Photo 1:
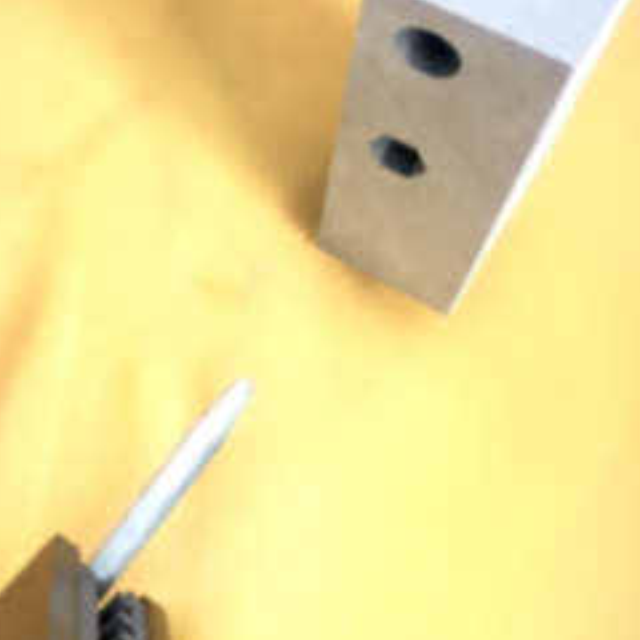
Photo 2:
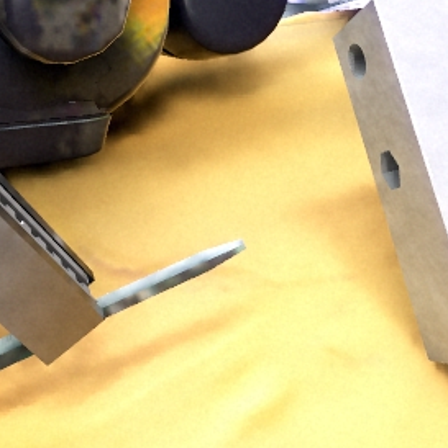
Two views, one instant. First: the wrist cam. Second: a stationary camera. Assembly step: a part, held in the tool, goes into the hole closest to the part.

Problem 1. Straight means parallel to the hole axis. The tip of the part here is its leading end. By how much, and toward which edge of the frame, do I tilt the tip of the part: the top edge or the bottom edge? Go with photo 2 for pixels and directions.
11° toward the bottom edge

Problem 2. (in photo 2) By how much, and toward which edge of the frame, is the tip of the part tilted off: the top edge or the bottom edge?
11° toward the top edge

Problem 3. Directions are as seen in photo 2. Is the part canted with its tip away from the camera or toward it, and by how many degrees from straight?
Tip toward the camera, 6°

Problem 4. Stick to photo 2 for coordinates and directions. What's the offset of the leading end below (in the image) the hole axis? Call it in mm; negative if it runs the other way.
7.2

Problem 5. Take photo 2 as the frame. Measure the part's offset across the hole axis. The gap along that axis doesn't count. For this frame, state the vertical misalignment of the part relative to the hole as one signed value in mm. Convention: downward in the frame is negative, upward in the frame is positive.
-7.2 mm
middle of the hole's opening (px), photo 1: (397, 157)
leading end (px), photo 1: (247, 382)
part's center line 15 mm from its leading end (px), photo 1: (172, 478)
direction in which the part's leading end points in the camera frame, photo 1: [0.61, -0.79, 0.02]
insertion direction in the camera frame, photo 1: [0.55, -0.80, 0.22]
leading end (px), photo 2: (243, 243)
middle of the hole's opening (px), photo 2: (390, 170)
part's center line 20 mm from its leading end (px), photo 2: (146, 288)
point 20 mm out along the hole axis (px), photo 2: (298, 191)
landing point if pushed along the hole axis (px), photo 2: (396, 205)
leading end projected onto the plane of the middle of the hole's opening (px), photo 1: (377, 176)
